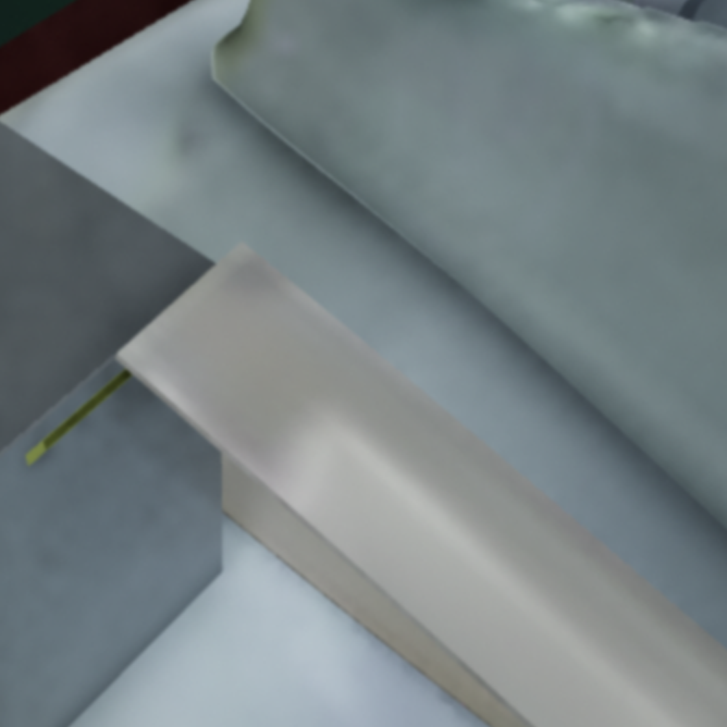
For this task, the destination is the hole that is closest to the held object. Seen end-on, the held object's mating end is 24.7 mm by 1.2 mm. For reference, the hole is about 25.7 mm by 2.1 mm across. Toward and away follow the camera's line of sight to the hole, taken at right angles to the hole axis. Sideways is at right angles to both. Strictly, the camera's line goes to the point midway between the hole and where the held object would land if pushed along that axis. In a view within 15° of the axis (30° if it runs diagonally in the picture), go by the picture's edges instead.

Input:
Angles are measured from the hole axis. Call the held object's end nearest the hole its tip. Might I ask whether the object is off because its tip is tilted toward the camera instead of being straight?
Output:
Yes
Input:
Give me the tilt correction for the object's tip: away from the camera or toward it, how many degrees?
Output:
Away from the camera, 11°
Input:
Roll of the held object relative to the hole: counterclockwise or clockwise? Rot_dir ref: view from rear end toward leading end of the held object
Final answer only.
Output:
Clockwise
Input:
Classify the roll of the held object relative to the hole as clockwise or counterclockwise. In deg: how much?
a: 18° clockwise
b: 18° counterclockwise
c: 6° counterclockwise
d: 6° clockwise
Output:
d
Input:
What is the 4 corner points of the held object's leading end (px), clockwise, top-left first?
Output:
(109, 347), (241, 241), (239, 246), (108, 352)
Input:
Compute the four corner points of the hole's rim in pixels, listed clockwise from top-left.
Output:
(43, 441), (184, 318), (184, 328), (45, 450)
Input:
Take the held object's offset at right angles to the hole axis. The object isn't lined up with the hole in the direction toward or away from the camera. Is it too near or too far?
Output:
Too near
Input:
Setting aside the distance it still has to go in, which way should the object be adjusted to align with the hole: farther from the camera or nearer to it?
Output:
Farther
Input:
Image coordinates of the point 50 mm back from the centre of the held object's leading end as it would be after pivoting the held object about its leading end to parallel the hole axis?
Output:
(537, 542)
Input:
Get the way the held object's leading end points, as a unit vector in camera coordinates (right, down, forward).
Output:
[-0.71, -0.62, 0.34]
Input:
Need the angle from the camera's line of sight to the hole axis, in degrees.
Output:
63°
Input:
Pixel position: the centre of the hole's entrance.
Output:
(116, 382)
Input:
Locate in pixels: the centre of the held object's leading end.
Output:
(177, 294)
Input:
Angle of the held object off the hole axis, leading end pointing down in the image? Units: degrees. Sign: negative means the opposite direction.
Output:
-5
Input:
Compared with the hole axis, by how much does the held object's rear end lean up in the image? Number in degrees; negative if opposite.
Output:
-5
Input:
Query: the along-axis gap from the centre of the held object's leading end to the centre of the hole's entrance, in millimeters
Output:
2 mm
